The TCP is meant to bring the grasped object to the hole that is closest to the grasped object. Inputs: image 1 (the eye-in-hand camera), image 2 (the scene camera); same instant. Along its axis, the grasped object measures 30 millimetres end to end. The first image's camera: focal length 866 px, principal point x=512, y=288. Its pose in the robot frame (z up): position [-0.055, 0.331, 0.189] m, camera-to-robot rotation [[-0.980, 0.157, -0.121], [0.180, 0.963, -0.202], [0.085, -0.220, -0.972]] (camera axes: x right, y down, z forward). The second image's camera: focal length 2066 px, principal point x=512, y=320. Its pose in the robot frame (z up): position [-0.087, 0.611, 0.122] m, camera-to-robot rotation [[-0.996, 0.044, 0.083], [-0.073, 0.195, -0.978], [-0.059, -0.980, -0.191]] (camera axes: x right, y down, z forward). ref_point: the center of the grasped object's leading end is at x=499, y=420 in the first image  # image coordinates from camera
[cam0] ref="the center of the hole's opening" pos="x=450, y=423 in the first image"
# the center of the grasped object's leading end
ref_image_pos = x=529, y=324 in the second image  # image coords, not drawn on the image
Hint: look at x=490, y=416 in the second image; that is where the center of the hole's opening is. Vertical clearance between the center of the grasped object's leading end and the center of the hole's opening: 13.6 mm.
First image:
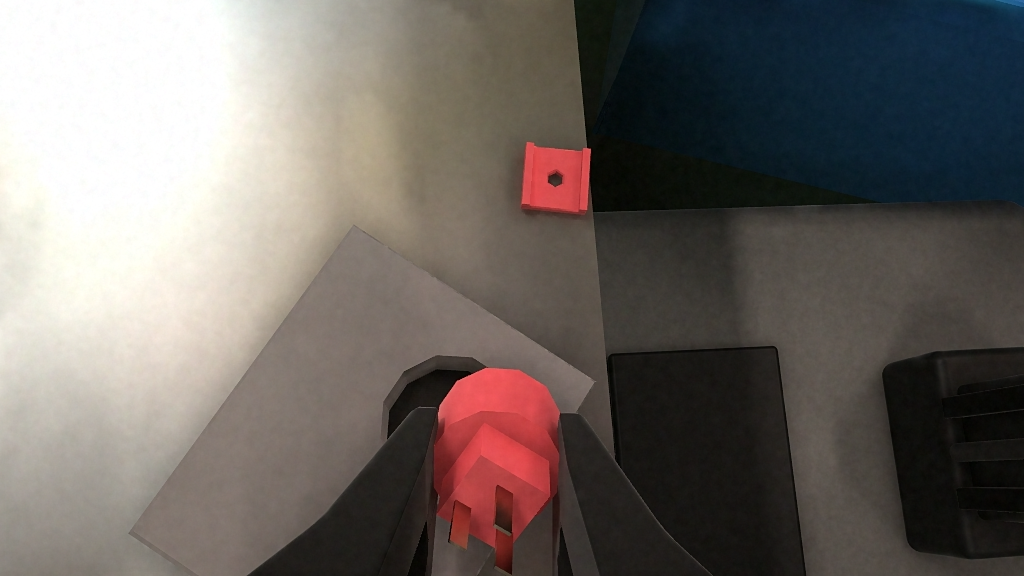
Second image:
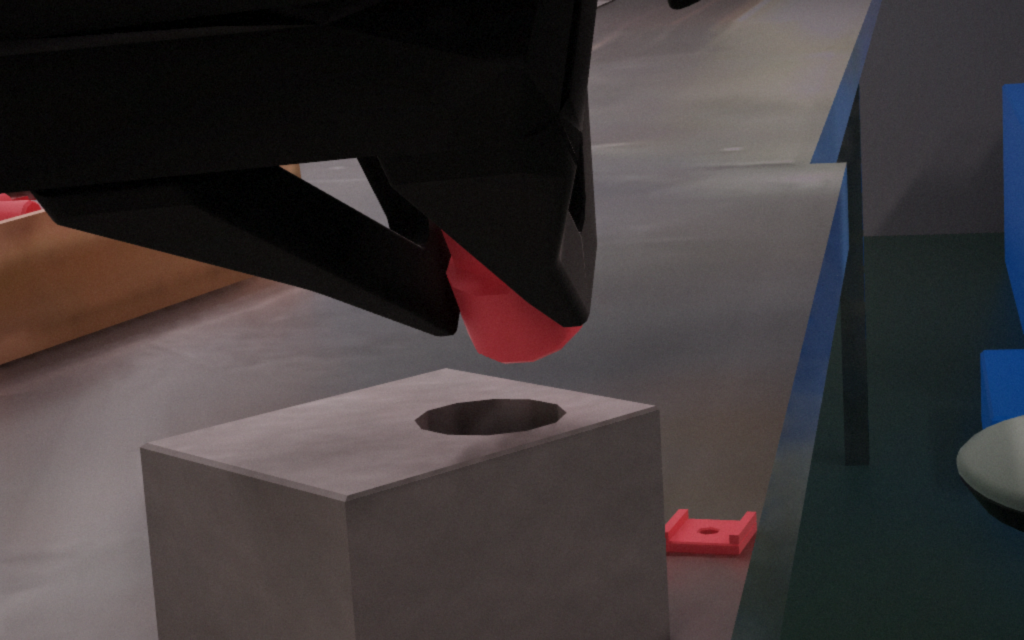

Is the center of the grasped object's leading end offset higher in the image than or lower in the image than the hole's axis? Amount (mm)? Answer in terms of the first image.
0 mm

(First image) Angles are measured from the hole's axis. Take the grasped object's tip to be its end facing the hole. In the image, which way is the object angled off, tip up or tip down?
Tip up

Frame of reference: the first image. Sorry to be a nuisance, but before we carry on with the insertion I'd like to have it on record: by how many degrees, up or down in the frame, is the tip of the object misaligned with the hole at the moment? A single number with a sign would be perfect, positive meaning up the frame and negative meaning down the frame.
+32°

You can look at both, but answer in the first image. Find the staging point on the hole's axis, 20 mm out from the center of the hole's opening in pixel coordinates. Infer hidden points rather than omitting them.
x=452, y=413

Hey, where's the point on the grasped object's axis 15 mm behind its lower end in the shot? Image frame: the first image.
x=495, y=476

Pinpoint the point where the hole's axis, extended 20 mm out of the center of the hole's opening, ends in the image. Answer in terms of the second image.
x=481, y=280

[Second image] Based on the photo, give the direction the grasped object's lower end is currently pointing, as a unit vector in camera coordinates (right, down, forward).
[0.27, 0.72, 0.64]

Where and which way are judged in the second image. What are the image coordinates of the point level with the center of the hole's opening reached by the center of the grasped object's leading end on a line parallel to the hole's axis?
x=535, y=417

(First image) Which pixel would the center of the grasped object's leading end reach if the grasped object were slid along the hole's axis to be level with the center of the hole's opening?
x=493, y=426

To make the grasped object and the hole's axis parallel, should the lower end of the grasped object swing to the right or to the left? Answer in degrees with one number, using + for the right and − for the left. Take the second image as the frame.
-13

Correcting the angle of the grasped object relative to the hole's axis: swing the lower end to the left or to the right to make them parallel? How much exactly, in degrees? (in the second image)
13° left

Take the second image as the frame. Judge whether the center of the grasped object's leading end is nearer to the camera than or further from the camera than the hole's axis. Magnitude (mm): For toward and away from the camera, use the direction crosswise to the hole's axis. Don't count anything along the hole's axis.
2 mm nearer
